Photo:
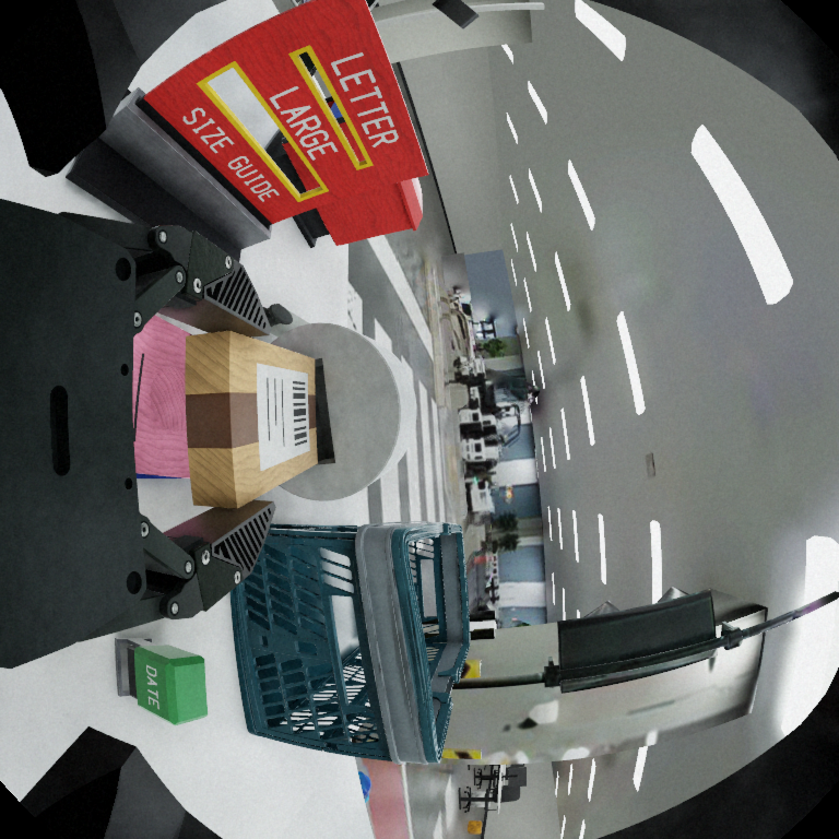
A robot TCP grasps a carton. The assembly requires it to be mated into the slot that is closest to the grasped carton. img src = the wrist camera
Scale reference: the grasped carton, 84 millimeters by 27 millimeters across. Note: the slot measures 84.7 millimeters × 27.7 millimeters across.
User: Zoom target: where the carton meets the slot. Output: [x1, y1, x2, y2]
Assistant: [110, 240, 390, 520]
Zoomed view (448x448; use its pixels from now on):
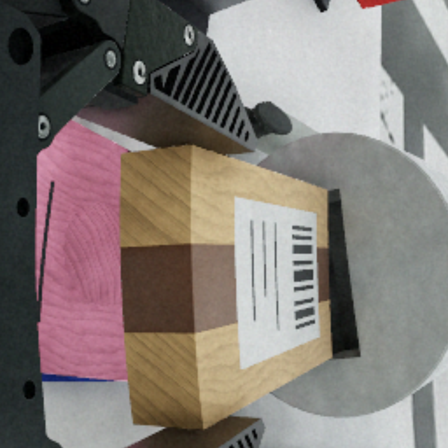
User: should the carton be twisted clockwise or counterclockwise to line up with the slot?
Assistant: counterclockwise
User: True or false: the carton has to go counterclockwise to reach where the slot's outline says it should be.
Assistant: True.
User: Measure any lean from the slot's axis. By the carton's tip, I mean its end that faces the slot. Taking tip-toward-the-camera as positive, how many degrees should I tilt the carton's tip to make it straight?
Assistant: 10 degrees
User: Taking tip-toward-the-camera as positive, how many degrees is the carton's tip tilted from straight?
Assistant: -10 degrees
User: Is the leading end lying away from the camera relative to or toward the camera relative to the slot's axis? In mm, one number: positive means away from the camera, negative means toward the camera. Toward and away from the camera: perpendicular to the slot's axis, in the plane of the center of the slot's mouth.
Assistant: +10
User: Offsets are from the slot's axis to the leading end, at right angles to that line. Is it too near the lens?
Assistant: No
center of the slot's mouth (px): (325, 276)
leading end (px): (303, 274)
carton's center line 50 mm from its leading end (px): (264, 278)
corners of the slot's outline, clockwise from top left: (292, 197), (339, 188), (361, 357), (313, 361)
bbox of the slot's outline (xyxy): [292, 188, 361, 361]
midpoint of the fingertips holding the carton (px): (241, 285)
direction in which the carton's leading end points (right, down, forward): [0.03, -0.05, 1.00]
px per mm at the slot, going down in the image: 2.0
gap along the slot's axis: 5 mm
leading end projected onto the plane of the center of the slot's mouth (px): (308, 274)
